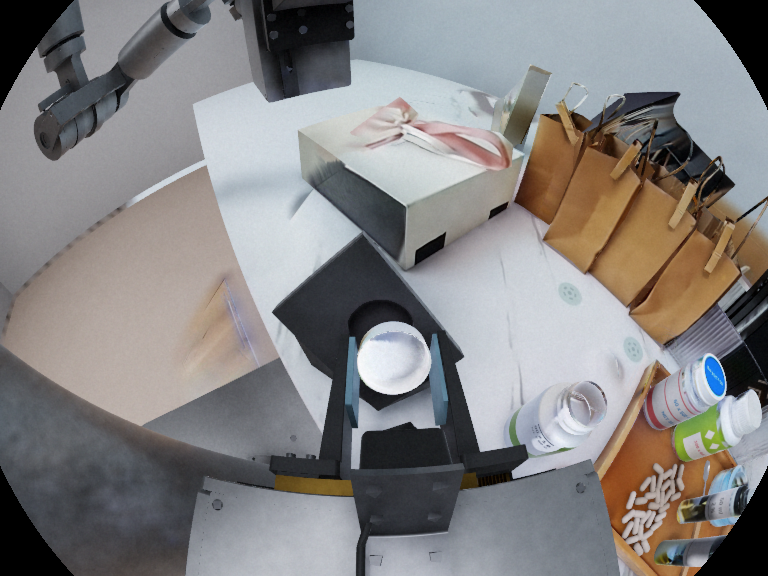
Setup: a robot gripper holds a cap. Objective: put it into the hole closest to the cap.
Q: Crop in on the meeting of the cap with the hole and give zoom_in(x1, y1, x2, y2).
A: zoom_in(300, 250, 480, 430)
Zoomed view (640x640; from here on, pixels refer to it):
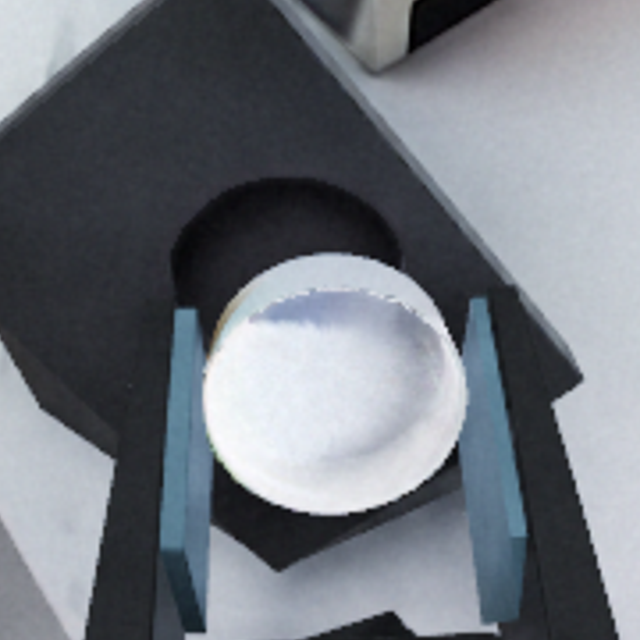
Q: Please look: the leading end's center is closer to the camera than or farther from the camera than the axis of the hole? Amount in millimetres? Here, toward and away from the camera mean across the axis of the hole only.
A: Farther, 6.2 mm
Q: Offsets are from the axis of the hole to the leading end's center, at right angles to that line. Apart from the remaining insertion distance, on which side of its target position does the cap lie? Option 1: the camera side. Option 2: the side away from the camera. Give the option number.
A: 2
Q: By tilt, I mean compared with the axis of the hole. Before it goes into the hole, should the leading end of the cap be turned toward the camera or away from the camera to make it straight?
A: toward
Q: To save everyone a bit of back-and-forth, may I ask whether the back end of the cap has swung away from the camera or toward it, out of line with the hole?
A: Toward
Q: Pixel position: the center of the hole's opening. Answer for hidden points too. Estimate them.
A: (286, 287)
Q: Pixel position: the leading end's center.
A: (330, 363)
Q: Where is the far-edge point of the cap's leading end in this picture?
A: (335, 462)
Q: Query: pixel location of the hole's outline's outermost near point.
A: (278, 176)
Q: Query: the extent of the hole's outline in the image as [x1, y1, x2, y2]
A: [167, 177, 406, 385]
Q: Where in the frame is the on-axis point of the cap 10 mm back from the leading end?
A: (332, 395)
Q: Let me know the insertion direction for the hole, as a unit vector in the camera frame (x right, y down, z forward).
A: [-0.02, -0.35, 0.94]
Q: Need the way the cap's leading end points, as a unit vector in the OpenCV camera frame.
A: [-0.01, -0.27, 0.96]
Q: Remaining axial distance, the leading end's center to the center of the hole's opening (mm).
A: 14.6 mm
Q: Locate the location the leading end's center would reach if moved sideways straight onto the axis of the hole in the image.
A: (287, 332)
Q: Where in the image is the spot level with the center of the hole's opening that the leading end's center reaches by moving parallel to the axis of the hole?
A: (325, 316)
